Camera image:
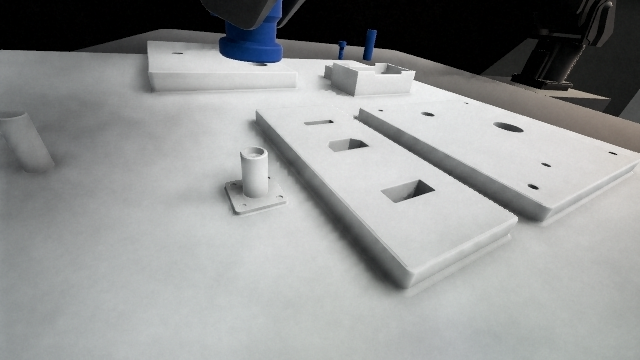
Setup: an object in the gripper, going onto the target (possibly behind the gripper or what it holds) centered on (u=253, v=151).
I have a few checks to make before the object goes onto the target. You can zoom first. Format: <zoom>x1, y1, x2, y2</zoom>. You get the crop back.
<zoom>140, 0, 340, 200</zoom>
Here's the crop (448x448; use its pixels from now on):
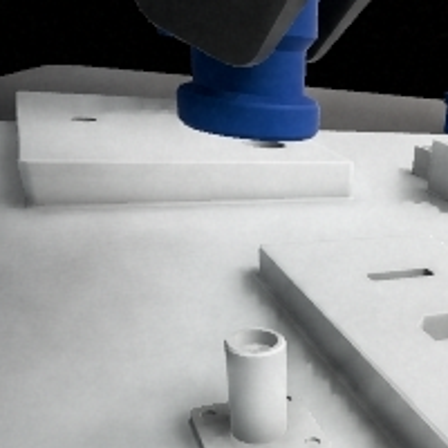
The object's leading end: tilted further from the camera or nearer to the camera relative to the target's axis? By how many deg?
0 degrees
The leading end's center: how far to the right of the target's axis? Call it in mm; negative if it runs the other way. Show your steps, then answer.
Leading end at (250, 128), target at (255, 339)
Gap along the axis ≈ 27.5 mm
Pushed straight on, it lands at (259, 352)
Its miss has a component of 3.5 px to the right
Scale that way ≈ 7.54 px/mm
Offset = 3.5 / 7.54 = 0.5 mm
Final answer: +0.5
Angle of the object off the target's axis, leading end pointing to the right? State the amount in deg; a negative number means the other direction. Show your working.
Leading end at (250, 128)
10 mm back along its center line: (248, 17)
If it were straight, that would be at (246, 16)
The difference has a component of 2.6 px to the right
At about 10.61 px/mm, that's 2.6 / 10.61 = 0.2 mm
Its rear end leans asin(0.2 / 10) = 1° that way, so its leading end points to the left
Final answer: -1
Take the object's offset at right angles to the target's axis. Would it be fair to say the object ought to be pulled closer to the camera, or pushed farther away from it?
pushed
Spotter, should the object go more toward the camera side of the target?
No
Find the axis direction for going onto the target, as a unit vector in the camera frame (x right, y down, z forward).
[-0.10, 0.83, 0.54]
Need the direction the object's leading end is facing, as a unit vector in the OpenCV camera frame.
[-0.13, 0.83, 0.54]
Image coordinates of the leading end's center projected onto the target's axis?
(245, 122)
